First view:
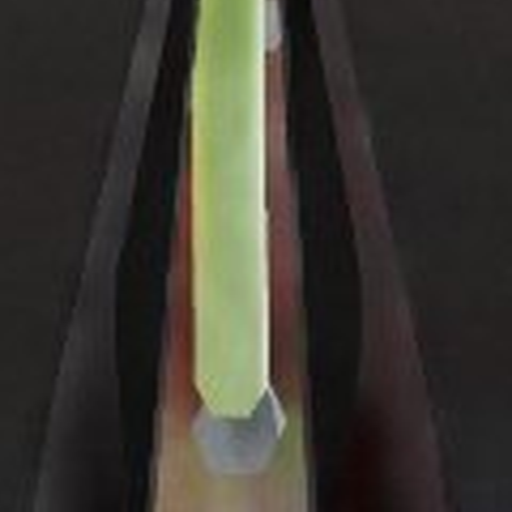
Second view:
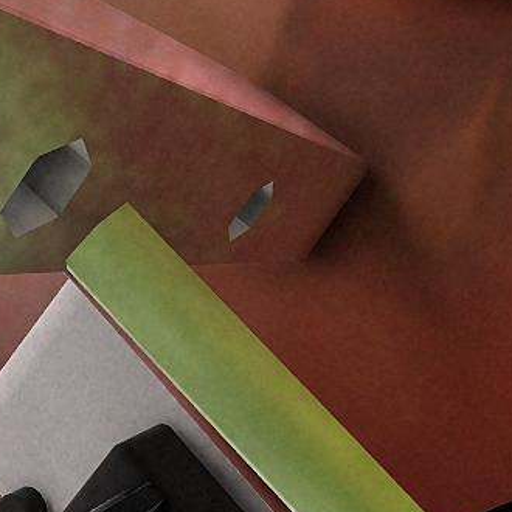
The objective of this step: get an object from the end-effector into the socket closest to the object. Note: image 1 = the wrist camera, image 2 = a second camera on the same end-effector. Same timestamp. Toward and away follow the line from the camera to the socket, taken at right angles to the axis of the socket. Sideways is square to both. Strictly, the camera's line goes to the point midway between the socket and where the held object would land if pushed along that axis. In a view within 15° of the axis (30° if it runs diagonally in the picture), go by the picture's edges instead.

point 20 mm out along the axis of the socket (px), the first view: (208, 303)
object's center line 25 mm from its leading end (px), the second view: (319, 482)
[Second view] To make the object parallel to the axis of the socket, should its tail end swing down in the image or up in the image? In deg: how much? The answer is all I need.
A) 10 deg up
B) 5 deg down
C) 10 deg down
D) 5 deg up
D
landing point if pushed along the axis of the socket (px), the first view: (240, 421)
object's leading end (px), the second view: (96, 234)
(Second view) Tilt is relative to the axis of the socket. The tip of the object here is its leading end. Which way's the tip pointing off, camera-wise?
Toward the camera.
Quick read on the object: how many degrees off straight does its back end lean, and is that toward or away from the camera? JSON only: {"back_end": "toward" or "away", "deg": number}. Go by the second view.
{"back_end": "away", "deg": 15}
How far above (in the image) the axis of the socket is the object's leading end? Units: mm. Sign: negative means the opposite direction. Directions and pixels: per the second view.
-0.1
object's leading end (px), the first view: (231, 386)
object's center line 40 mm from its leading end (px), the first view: (237, 53)
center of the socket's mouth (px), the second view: (48, 188)
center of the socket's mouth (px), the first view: (238, 423)
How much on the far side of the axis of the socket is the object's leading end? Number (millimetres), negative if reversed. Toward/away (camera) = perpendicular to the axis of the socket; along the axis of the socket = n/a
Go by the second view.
0.3
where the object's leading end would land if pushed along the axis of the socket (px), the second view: (48, 190)
